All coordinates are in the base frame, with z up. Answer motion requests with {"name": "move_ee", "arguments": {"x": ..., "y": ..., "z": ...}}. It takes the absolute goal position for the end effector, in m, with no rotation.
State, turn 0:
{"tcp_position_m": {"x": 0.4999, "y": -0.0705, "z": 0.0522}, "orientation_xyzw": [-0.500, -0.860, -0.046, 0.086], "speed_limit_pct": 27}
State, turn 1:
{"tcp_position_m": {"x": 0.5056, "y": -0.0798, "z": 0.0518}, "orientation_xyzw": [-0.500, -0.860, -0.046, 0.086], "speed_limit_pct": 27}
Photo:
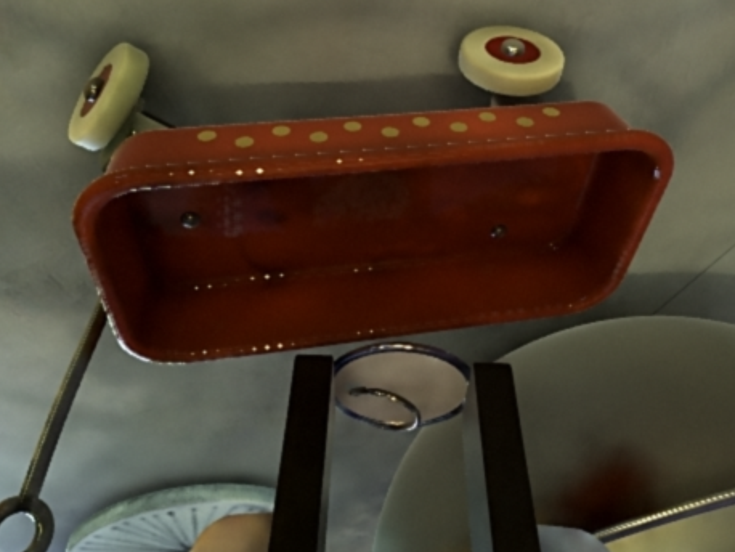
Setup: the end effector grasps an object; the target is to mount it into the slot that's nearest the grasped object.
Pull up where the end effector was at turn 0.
{"x": 0.4999, "y": -0.0705, "z": 0.0522}
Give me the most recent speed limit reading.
27%
